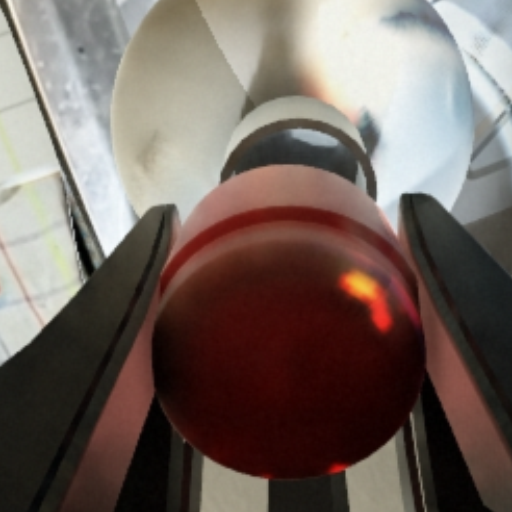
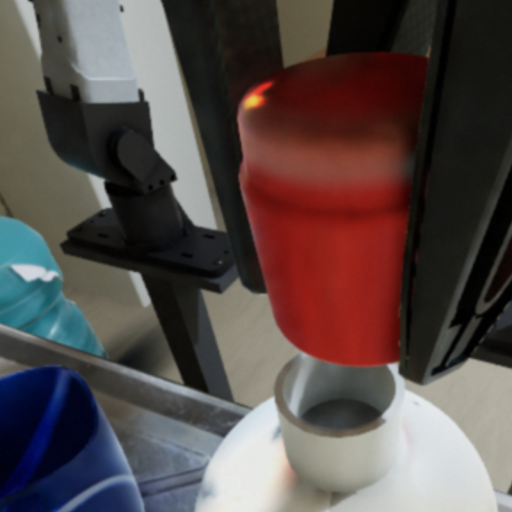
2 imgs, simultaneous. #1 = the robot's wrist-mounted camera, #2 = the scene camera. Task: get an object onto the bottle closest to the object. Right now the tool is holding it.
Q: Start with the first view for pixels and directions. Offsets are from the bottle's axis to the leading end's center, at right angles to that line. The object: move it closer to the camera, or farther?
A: Closer
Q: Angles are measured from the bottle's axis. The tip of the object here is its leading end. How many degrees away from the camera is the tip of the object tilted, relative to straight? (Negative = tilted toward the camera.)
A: 4°
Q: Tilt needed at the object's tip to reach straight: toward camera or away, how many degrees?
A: Toward, 4°
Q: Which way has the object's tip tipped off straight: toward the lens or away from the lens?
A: Away from the lens, by 4°.
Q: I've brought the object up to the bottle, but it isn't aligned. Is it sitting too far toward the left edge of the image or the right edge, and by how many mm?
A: The left edge, 1.8 mm
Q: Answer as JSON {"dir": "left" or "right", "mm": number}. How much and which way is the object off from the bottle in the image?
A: {"dir": "left", "mm": 1.8}
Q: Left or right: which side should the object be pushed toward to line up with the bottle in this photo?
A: right
